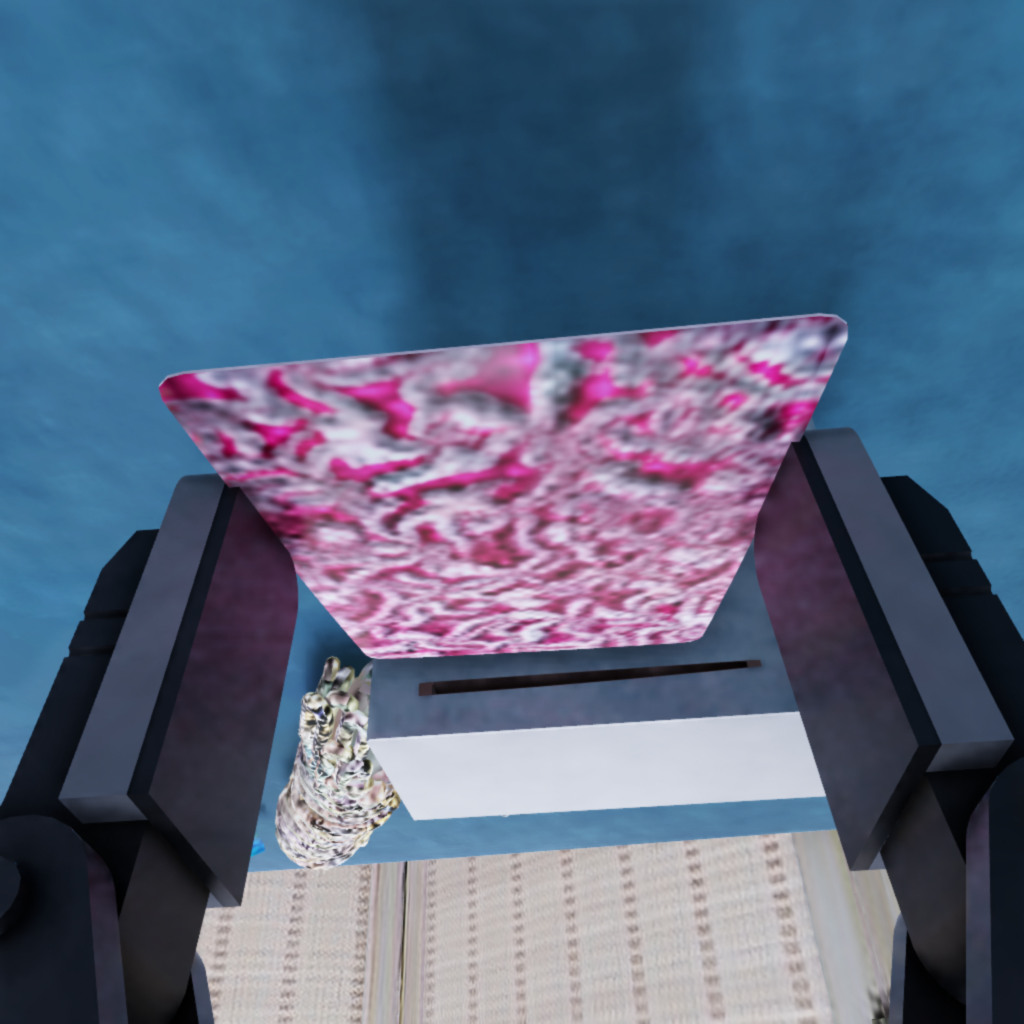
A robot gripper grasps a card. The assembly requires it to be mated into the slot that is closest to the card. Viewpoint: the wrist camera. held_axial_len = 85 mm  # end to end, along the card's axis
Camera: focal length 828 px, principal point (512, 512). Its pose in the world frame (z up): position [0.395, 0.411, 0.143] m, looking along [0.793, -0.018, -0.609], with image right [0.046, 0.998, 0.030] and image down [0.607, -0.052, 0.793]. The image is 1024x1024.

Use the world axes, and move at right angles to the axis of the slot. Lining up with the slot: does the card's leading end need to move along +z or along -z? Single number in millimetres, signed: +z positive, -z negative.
0
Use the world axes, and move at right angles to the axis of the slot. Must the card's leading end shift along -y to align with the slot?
no
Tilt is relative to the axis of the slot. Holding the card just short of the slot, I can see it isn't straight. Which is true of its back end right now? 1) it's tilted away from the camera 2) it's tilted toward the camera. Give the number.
2
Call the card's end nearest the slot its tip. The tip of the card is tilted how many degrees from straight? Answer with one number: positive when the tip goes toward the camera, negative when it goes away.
-12°
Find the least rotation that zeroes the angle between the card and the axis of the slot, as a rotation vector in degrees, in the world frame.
[1, -12, 2]
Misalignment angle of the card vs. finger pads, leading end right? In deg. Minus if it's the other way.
0
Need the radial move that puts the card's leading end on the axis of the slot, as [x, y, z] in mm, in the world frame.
[-0.4, 9.1, -0.4]
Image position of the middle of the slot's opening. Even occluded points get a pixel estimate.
(588, 677)
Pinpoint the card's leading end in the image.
(533, 650)
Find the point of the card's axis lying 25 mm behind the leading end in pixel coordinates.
(528, 601)
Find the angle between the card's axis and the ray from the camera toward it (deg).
16
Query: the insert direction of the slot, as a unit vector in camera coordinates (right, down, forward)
[0.09, 0.60, 0.79]
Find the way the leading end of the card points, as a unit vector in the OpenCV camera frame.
[0.06, 0.43, 0.90]
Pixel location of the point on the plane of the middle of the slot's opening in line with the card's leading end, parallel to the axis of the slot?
(538, 682)
